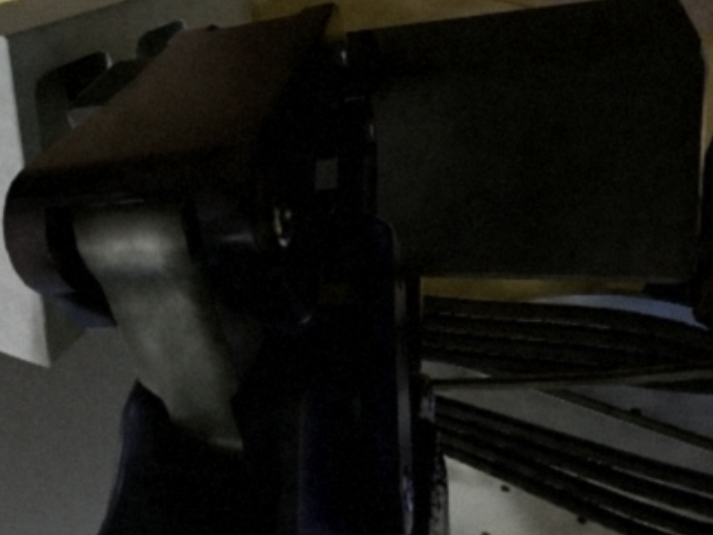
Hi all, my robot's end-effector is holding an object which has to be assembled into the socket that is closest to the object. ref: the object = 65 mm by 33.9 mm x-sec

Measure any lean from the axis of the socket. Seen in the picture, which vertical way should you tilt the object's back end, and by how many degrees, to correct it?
Down, 12°
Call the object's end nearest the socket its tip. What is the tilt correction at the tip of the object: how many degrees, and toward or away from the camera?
5° toward the camera
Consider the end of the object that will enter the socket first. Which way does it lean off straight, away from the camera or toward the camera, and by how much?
Away from the camera, 5°
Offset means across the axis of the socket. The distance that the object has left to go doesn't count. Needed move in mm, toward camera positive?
4.7 mm
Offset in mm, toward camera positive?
-4.7 mm
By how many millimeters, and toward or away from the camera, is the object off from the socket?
4.7 mm away from the camera.
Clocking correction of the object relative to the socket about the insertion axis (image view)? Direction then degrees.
CW 12 deg
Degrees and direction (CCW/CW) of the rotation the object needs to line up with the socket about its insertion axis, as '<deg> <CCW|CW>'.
12 CW
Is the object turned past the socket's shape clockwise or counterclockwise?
counterclockwise
